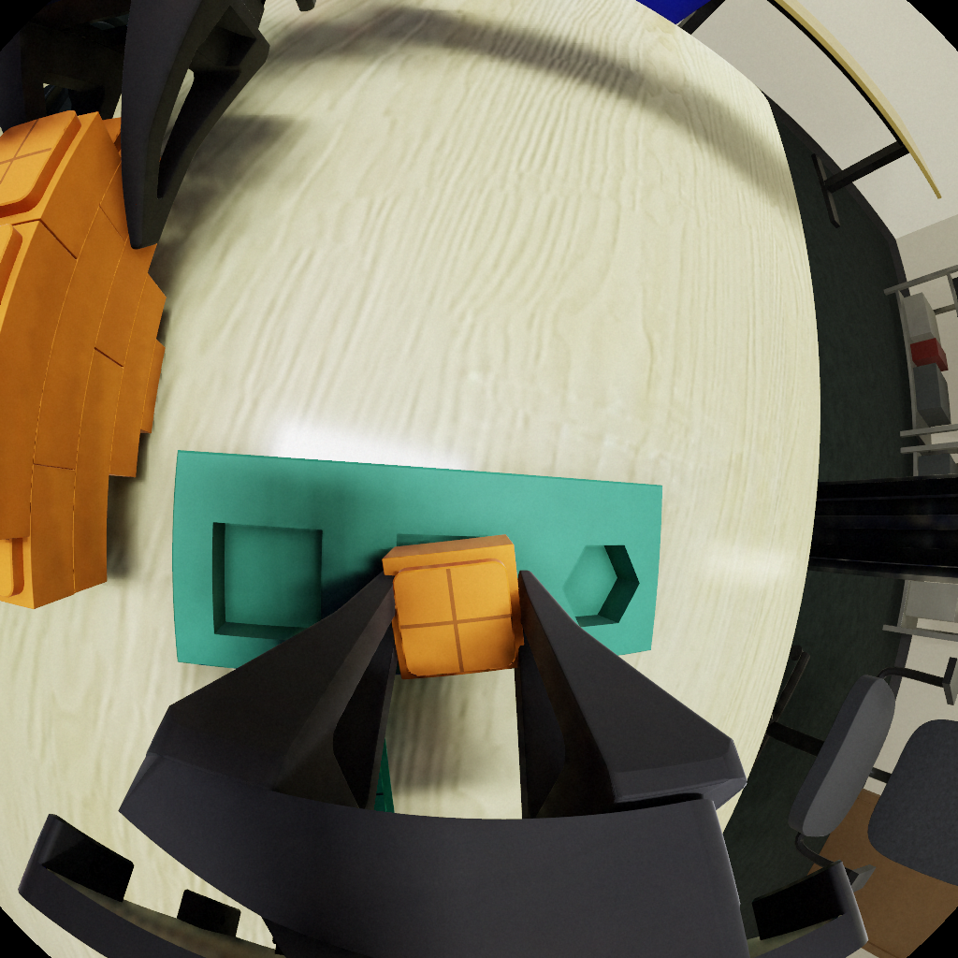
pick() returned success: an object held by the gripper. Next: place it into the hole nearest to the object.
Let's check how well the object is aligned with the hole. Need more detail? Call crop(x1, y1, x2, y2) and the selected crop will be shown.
crop(340, 490, 560, 710)
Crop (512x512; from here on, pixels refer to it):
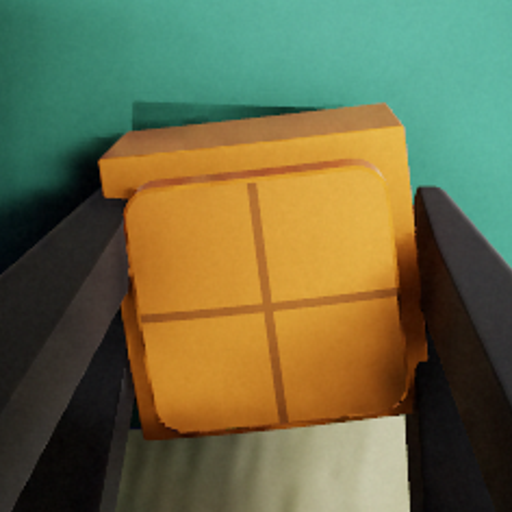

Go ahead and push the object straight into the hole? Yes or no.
No. Swing the object's tail end 16° to the right and 3° toward the top of the picture, pivoting on its leading end. Twist it 10° clockwise, as seen from its tail end. Then slide it straight in.

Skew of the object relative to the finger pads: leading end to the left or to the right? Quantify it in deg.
left, 1°

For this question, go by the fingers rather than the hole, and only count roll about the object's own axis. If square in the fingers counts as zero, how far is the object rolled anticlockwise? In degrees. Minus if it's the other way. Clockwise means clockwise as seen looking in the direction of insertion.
10

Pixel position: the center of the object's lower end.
(271, 245)

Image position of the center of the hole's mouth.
(254, 232)

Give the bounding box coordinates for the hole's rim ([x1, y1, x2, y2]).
[125, 101, 379, 356]

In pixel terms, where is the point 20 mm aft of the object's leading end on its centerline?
(268, 295)

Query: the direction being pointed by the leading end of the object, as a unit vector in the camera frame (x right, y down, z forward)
[-0.03, 0.00, 1.00]

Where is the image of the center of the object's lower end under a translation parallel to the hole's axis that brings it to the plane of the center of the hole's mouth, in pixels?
(256, 234)
